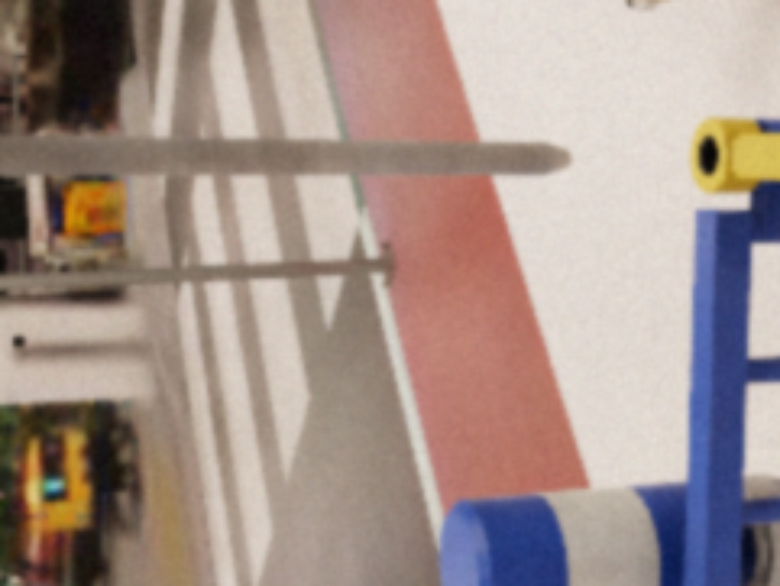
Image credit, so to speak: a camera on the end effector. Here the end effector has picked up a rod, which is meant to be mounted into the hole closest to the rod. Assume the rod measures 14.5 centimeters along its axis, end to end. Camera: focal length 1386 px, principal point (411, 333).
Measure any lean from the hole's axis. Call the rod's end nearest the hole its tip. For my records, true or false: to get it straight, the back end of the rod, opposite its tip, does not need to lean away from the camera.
False

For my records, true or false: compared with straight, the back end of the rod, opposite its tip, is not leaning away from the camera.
True
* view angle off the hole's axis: 60°
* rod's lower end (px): (566, 159)
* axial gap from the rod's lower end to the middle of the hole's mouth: 24.7 mm

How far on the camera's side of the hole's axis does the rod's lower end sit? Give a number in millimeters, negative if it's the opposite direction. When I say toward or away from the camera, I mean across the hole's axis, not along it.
-8.9

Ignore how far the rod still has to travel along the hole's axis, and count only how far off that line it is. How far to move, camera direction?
8.9 mm toward the camera.
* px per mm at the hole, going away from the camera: 2.7

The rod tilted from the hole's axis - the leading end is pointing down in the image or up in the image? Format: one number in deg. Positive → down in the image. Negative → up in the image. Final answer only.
1
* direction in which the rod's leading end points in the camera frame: [0.86, -0.06, 0.51]
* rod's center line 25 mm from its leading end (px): (452, 158)
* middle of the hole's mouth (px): (708, 155)
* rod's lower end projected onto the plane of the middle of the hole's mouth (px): (684, 158)
